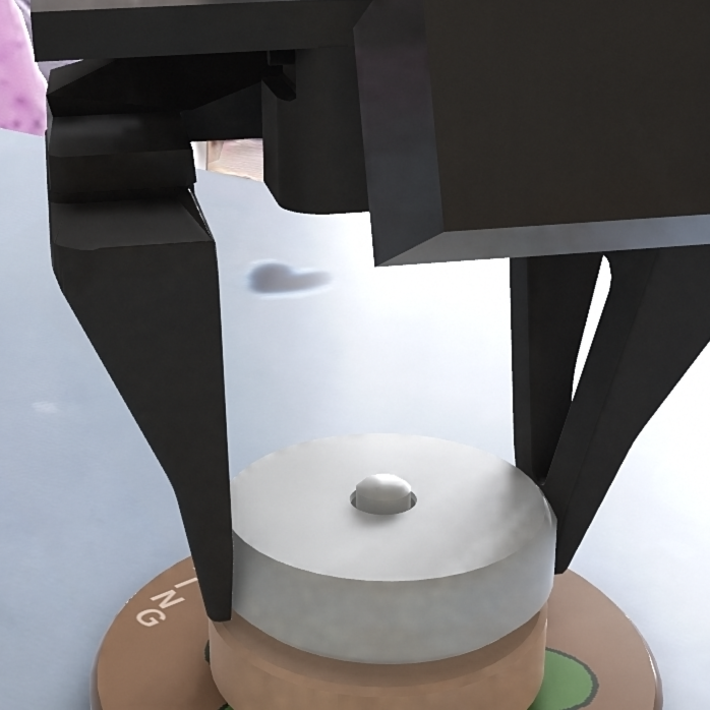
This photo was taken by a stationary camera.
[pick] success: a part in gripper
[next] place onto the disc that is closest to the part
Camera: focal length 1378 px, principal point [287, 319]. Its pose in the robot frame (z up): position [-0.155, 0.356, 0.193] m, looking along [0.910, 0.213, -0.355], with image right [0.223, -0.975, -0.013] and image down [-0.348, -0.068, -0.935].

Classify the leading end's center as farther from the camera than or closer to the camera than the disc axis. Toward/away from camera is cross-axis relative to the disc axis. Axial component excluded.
Farther

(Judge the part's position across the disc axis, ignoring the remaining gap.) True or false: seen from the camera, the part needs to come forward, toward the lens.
True

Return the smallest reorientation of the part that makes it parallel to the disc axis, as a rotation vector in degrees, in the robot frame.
[0, -1, 0]

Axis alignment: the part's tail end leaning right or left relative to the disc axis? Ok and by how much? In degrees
0°

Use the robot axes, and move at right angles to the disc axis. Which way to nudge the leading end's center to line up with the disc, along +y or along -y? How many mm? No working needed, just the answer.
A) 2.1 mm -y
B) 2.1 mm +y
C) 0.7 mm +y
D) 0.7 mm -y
C

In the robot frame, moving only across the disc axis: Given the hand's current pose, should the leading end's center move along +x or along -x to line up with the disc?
-x

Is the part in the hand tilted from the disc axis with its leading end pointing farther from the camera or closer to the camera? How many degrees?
Closer, 1°

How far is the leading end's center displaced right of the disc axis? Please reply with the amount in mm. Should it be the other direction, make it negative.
1.0

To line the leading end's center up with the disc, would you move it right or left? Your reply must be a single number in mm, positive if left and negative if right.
1.0

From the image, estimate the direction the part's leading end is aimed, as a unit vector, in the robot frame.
[-0.02, -0.01, -1.00]

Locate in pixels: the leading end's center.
[382, 578]

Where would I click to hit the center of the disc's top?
[376, 588]

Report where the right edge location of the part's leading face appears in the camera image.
[543, 581]

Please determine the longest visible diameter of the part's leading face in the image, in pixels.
320 px

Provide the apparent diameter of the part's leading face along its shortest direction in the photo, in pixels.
163 px

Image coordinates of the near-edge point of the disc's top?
[374, 692]

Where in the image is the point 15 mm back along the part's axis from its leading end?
[383, 499]

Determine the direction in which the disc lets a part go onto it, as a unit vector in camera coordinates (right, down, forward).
[0.01, 0.93, 0.35]

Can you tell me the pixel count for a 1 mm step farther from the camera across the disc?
3.2

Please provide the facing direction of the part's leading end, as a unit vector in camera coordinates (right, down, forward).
[0.02, 0.94, 0.34]

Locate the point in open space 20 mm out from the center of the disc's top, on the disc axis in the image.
[377, 483]

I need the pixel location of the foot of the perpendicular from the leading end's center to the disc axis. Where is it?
[376, 585]

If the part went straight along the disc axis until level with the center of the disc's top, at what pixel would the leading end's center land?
[382, 582]
